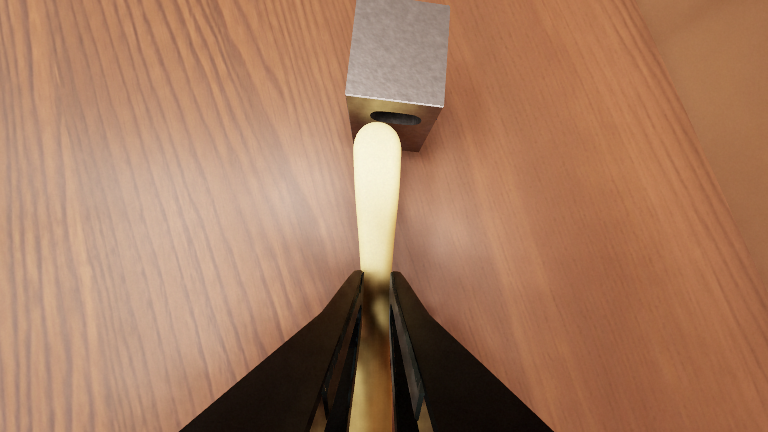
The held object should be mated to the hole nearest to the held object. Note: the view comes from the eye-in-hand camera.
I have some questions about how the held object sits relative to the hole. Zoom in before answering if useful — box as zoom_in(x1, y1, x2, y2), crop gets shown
zoom_in(190, 30, 460, 300)
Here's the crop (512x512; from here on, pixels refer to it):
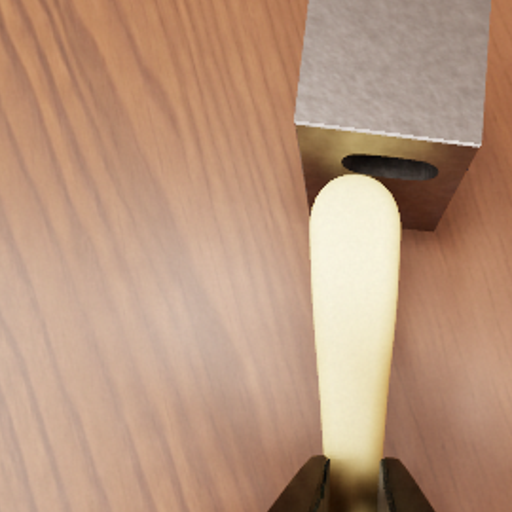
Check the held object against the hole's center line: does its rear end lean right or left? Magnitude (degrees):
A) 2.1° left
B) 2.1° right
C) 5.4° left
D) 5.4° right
D
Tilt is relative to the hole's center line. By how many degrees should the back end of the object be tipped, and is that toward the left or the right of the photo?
5.4°, toward the left.
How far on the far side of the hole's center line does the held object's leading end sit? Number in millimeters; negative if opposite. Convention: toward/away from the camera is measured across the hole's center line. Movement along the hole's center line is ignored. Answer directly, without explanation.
5.6
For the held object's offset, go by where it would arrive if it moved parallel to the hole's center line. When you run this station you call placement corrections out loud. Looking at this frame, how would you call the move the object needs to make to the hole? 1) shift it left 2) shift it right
2
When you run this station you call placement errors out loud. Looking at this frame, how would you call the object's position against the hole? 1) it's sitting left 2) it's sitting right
1
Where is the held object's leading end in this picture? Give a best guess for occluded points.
(355, 176)
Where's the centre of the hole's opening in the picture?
(390, 167)
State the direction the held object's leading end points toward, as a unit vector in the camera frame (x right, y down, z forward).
[0.00, -0.99, 0.12]
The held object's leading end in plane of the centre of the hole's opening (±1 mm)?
Yes
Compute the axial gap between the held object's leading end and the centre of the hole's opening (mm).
0.2
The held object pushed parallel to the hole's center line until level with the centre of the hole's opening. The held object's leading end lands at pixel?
(355, 176)
